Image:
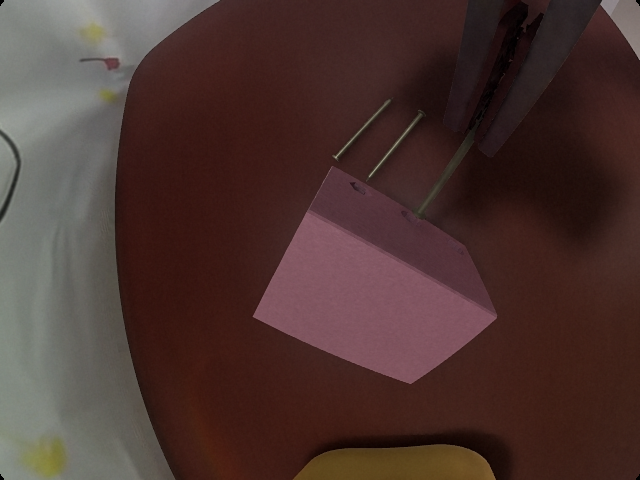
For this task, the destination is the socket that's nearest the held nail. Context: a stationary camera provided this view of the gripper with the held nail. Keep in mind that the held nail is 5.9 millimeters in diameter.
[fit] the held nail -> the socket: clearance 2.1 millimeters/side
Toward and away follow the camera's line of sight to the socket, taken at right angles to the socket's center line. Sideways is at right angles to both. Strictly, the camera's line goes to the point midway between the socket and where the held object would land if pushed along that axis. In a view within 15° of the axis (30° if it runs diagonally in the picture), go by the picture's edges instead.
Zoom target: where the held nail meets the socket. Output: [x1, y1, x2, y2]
[370, 130, 480, 240]
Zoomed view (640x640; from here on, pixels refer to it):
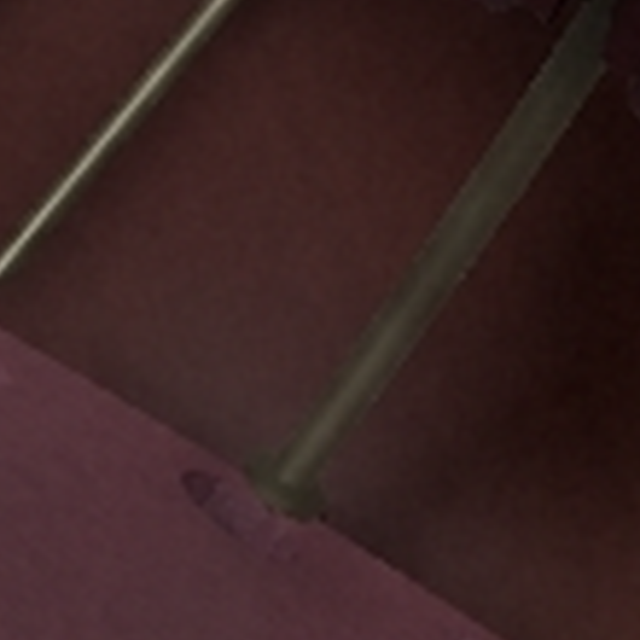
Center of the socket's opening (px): [242, 517]
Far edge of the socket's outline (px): [255, 500]
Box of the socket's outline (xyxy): [180, 468, 302, 567]
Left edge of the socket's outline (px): [181, 470]
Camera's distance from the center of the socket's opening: 10.7 cm
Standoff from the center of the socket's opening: 3.6 mm
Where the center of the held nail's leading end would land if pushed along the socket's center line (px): [249, 531]
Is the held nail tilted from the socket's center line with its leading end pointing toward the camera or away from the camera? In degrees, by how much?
11° away
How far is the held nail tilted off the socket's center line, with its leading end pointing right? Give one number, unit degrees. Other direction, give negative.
0
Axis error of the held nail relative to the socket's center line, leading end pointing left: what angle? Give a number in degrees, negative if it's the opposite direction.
0
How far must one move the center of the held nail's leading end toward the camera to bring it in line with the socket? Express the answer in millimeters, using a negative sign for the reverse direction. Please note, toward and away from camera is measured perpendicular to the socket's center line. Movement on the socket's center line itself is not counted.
-1.6
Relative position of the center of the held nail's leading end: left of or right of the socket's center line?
Right
